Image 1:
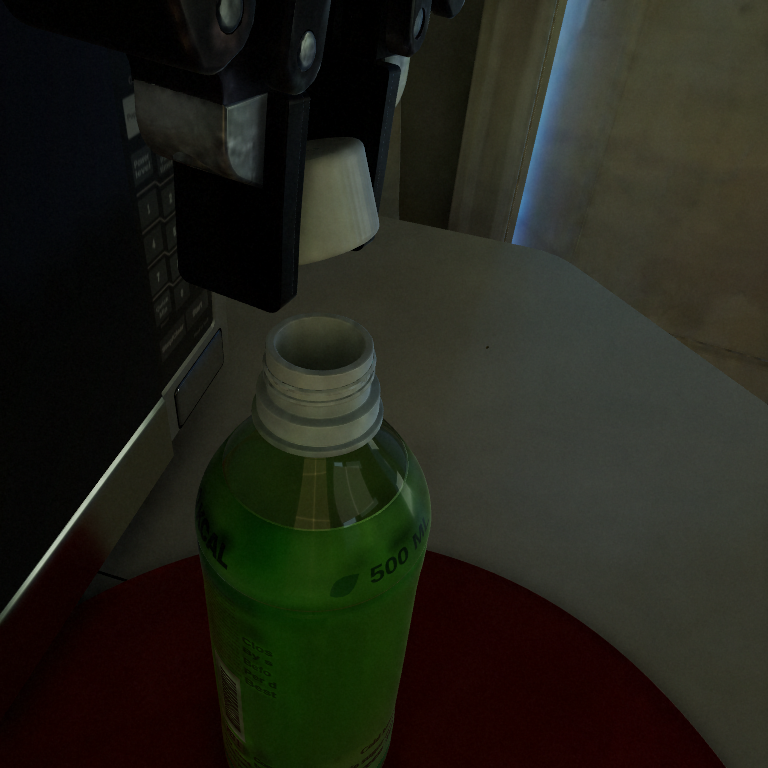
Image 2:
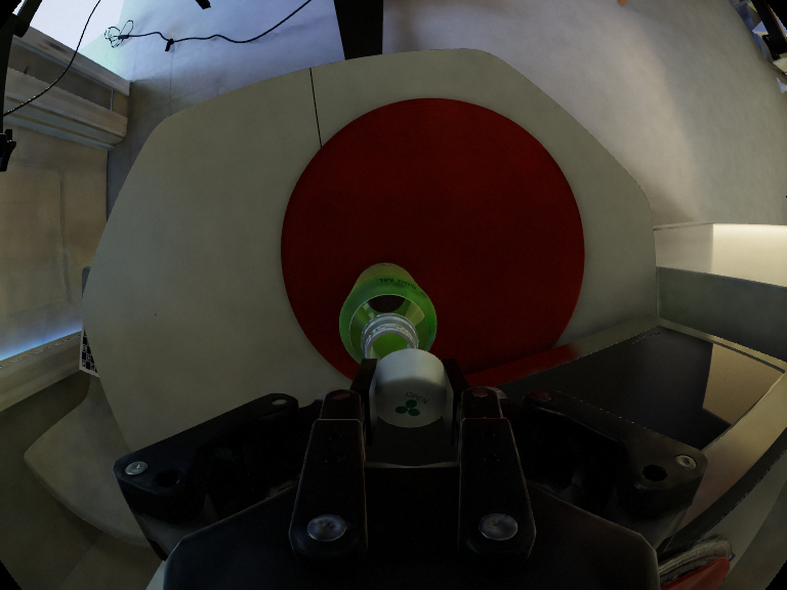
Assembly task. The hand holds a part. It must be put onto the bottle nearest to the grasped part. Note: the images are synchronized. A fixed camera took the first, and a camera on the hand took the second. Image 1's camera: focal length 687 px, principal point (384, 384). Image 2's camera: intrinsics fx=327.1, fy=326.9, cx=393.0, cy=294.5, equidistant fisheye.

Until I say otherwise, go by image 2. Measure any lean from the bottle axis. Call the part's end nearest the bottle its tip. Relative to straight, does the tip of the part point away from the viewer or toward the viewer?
toward

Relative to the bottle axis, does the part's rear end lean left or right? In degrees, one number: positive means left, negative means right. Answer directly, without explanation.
+7

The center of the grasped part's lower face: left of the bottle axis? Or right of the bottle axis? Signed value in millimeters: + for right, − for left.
+7.2

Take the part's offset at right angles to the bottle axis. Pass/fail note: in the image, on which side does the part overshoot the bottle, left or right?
Right

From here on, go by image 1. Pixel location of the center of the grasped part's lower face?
(305, 244)

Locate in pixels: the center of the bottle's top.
(320, 341)

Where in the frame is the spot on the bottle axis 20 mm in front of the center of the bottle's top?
(322, 265)

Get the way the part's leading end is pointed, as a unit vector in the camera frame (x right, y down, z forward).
[0.18, 0.87, 0.45]

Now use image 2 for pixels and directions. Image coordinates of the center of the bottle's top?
(390, 353)

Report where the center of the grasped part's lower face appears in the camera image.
(410, 375)

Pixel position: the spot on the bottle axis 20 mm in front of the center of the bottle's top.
(392, 368)

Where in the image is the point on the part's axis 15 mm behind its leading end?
(410, 400)

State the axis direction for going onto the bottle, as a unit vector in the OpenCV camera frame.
[-0.04, -0.16, 0.99]

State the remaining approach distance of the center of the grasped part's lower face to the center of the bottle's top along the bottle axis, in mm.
28.2 mm

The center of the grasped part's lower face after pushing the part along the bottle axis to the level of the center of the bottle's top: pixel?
(405, 353)

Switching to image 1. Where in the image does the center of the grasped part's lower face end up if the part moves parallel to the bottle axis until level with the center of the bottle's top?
(304, 358)

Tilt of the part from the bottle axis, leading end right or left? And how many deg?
Right, 14°

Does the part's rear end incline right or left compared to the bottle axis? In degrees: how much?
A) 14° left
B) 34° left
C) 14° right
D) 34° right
A
